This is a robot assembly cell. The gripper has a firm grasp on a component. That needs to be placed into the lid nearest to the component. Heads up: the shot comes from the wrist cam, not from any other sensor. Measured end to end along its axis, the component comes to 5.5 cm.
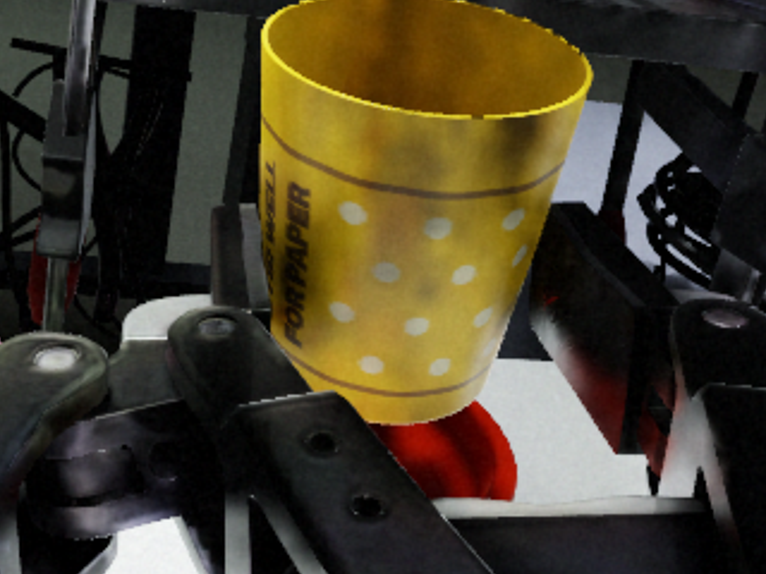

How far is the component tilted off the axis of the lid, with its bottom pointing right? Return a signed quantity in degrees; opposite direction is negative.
2
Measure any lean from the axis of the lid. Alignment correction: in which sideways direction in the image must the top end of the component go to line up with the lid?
Right
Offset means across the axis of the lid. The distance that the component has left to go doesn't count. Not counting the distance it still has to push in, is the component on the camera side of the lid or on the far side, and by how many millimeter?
On the far side, 7.3 mm.
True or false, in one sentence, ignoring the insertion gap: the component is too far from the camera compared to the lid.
True, it is too far from the camera.
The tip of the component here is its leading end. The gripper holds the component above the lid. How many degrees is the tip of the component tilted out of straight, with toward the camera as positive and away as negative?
-7°
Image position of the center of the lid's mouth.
[361, 427]
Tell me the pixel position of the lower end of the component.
[373, 352]
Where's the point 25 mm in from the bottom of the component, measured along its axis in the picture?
[394, 225]
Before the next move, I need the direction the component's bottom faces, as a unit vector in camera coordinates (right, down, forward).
[-0.05, 0.89, 0.46]
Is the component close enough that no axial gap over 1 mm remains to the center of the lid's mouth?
no
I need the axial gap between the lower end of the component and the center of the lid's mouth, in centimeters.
0.99
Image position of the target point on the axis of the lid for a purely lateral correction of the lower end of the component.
[372, 376]
